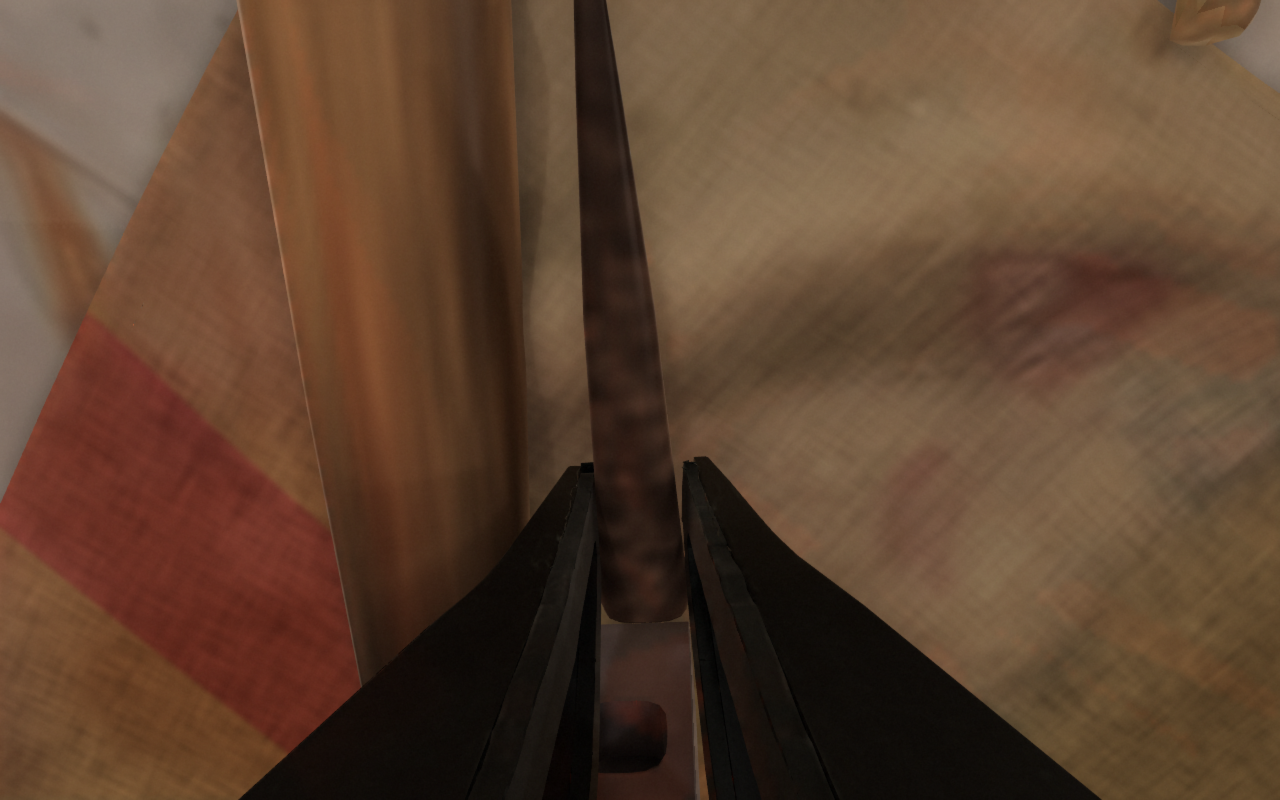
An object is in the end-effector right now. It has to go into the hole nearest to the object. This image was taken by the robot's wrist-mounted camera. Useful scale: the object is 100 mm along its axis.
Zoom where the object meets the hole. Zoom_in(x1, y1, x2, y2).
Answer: zoom_in(280, 170, 910, 800)
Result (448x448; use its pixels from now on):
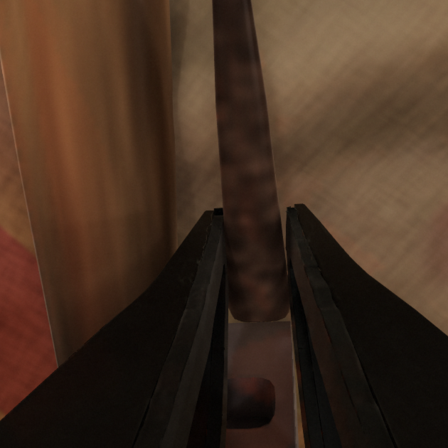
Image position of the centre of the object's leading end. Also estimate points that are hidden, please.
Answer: (260, 301)
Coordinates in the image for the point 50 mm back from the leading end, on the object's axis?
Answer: (243, 125)
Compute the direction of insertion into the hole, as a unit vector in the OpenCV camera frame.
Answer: [0.09, 0.97, 0.24]
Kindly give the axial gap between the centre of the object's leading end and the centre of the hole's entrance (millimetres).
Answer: 34 mm
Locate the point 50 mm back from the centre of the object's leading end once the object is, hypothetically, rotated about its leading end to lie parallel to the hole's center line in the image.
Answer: (242, 119)
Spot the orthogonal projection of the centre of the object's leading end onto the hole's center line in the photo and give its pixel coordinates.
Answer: (231, 301)
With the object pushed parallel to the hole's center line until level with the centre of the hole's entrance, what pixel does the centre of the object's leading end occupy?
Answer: (270, 402)
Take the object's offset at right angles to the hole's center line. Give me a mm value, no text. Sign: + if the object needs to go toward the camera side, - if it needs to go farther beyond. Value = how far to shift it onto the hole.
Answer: -2
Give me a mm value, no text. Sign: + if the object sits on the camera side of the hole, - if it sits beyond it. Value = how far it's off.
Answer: 2
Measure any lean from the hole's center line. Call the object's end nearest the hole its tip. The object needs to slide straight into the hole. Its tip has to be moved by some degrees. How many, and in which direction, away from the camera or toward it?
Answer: 8 degrees, toward the camera.
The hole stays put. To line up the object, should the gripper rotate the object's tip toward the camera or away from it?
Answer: Rotate the tip 8° toward the camera.
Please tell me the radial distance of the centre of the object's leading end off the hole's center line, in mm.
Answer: 8 mm
